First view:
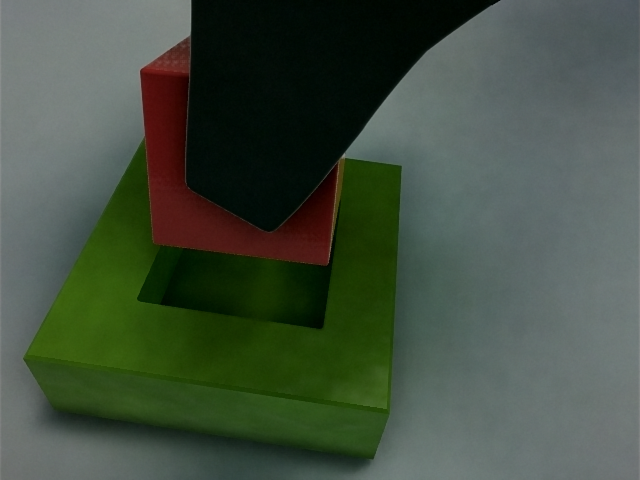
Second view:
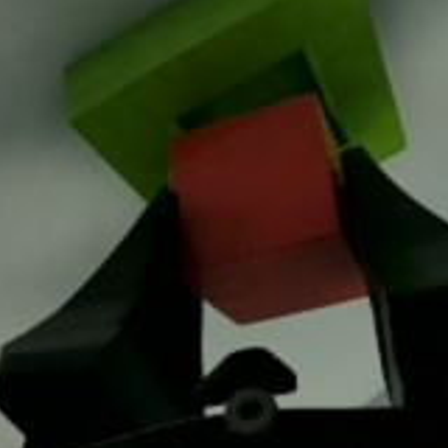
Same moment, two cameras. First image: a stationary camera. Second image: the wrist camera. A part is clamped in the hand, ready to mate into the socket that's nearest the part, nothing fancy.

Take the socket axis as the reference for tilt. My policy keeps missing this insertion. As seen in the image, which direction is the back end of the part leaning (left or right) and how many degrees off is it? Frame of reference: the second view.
Left, 15.9 degrees
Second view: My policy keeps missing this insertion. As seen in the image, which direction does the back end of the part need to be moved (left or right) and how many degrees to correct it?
Right, 15.9 degrees
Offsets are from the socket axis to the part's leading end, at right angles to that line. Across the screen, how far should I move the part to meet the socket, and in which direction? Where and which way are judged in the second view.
2.9 mm to the right
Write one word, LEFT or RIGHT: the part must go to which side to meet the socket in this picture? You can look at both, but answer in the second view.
RIGHT
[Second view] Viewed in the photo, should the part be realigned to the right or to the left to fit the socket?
Right
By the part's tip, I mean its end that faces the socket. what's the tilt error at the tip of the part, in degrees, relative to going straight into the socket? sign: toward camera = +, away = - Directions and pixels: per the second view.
+2.8°
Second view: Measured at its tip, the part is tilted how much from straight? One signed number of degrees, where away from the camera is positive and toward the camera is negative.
-2.8°
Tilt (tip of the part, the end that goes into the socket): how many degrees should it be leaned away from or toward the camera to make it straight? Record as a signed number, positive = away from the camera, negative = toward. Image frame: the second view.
2.8°
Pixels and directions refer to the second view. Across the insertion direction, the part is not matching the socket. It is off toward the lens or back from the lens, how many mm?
Toward the lens, 1.9 mm.
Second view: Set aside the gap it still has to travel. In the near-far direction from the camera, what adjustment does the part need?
Move it farther from the camera.
